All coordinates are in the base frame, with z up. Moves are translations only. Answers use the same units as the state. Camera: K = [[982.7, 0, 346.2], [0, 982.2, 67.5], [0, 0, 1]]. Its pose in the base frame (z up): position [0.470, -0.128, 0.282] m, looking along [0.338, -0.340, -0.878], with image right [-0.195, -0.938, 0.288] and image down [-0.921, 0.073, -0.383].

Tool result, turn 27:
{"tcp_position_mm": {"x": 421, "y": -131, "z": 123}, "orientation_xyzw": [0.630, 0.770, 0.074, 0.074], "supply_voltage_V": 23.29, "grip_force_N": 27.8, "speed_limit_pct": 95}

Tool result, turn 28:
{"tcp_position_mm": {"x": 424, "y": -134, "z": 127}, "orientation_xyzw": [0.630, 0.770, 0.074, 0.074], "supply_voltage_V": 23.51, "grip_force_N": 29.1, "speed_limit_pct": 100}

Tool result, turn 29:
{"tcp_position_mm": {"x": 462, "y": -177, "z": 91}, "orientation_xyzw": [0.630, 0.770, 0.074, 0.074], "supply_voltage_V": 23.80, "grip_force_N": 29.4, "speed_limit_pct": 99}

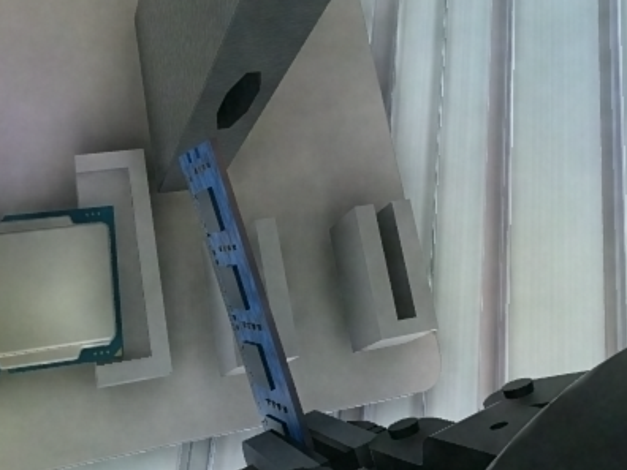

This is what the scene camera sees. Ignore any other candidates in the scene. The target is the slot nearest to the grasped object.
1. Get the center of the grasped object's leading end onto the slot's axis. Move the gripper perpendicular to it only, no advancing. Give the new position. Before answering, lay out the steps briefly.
Now at {"x": 462, "y": -177, "z": 91}
Move by {"x": 0, "y": -12, "z": -12}
x: 462 + 0 = 462
y: -177 - 12 = -189
z: 91 - 12 = 79
Final answer: {"x": 462, "y": -189, "z": 79}
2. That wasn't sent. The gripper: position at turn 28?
{"x": 424, "y": -134, "z": 127}
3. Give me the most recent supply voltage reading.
23.80 V
